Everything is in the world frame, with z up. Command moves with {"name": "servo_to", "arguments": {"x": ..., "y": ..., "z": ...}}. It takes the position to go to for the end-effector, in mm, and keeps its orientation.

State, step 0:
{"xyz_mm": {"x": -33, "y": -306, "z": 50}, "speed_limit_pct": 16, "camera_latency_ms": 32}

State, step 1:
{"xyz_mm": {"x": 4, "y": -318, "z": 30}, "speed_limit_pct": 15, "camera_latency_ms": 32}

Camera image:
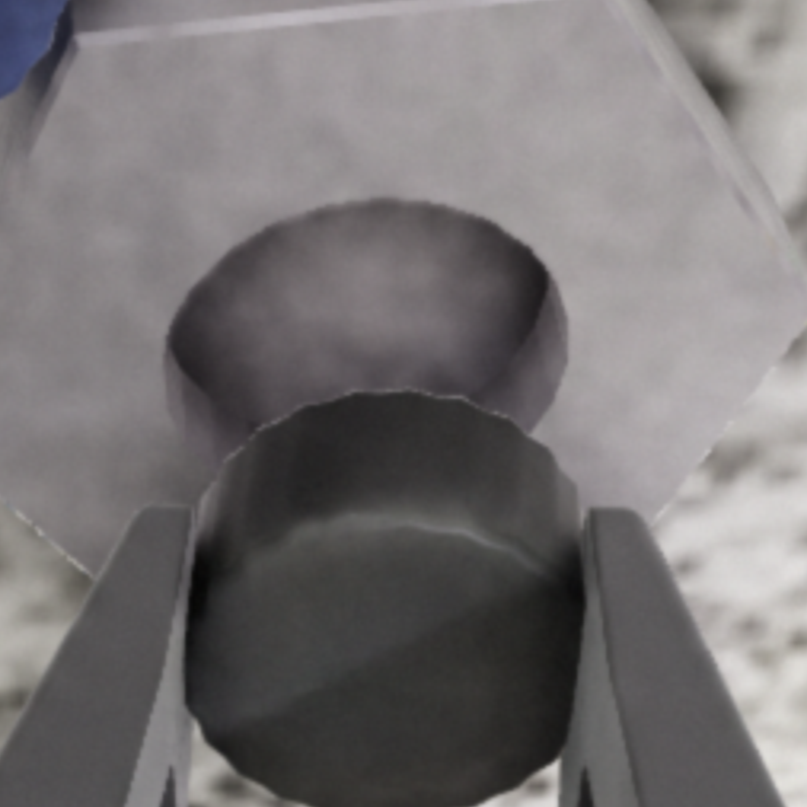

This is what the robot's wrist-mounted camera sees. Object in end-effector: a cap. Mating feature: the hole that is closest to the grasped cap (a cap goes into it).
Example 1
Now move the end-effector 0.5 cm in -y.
{"name": "servo_to", "arguments": {"x": 4, "y": -323, "z": 30}}
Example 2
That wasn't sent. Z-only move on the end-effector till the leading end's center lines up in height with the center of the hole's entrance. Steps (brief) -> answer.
Now at {"x": 4, "y": -318, "z": 30}
Move by {"x": 0, "y": 0, "z": -12}
x: 4 + 0 = 4
y: -318 + 0 = -318
z: 30 - 12 = 18
So: {"name": "servo_to", "arguments": {"x": 4, "y": -318, "z": 18}}
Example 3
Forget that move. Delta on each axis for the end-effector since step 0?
{"x": 37, "y": -12, "z": -20}
